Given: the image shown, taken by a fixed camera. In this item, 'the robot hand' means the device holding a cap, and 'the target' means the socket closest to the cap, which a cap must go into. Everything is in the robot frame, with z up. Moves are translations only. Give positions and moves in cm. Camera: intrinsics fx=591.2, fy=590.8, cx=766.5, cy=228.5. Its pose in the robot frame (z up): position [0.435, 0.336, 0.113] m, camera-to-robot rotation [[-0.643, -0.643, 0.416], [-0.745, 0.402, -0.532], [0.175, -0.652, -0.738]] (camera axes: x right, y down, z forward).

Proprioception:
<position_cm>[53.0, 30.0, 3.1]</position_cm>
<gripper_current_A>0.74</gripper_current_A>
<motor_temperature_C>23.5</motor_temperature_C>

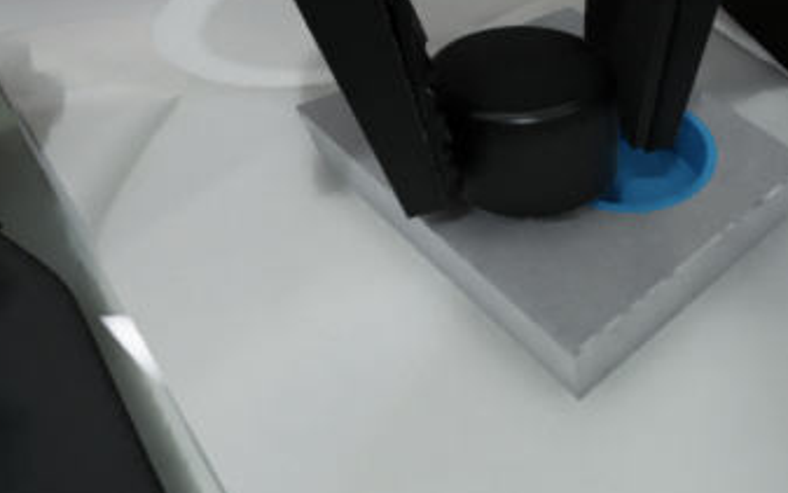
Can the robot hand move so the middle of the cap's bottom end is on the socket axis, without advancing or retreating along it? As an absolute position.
[52.8, 27.9, 3.1]
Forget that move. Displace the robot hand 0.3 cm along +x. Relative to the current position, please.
[0.3, 0.0, 0.0]
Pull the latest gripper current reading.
0.74 A
